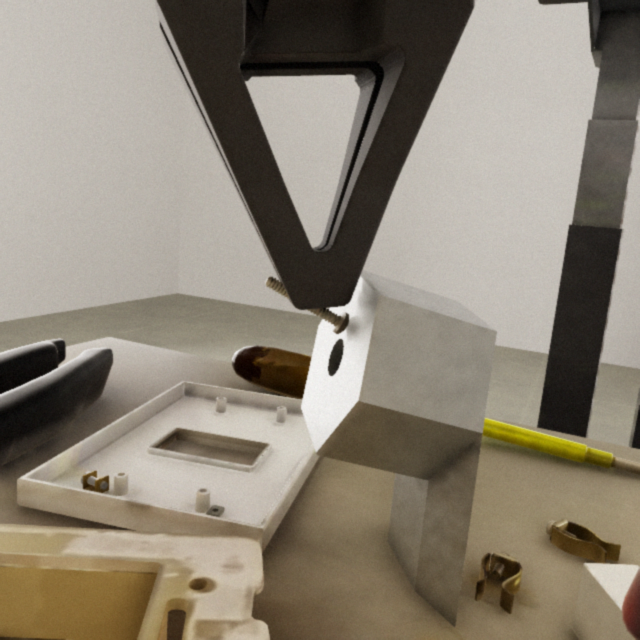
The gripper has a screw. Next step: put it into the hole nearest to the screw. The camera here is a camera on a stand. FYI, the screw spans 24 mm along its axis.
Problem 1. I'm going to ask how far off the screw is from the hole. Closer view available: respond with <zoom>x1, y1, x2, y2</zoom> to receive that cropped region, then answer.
<zoom>210, 240, 370, 400</zoom>
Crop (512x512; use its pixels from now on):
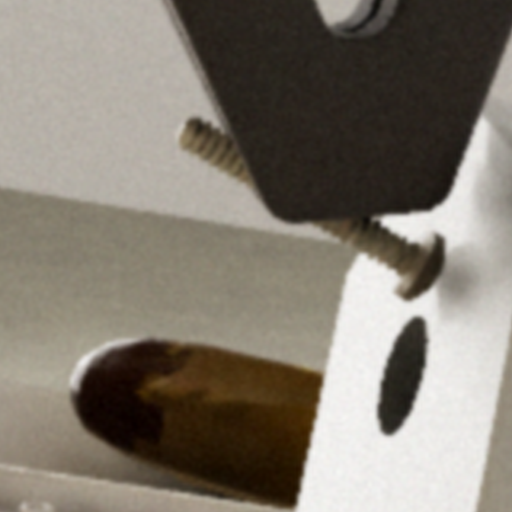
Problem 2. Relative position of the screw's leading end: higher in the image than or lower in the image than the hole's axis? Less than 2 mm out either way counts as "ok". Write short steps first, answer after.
Leading end at (432, 273), hole at (402, 376)
Gap along the axis ≈ 1.0 mm
Pushed straight in, it lands at (442, 276)
Its miss has a component of 106.6 px up in the image
Scale that way ≈ 11.92 px/mm
Offset = 106.6 / 11.92 = 8.9 mm
Answer: Higher
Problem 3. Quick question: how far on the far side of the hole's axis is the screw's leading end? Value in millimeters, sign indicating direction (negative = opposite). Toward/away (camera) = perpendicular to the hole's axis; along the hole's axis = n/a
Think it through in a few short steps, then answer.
Leading end at (432, 273), hole at (402, 376)
Gap along the axis ≈ 1.0 mm
Pushed straight in, it lands at (442, 276)
Its miss has a component of 11.3 px towards the camera
Scale that way ≈ 3.79 px/mm
Offset = 11.3 / 3.79 = 3.0 mm
Answer: -3.0
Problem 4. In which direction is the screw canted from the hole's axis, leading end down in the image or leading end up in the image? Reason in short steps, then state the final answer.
Leading end at (432, 273)
20 mm back along its center line: (227, 154)
If it were straight, that would be at (205, 206)
The difference has a component of 56.0 px up in the image
At about 12.44 px/mm, that's 56.0 / 12.44 = 4.5 mm
Its rear end leans asin(4.5 / 20) = 13° that way, so its leading end points down in the image
Answer: Down
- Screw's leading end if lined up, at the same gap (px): (392, 373)
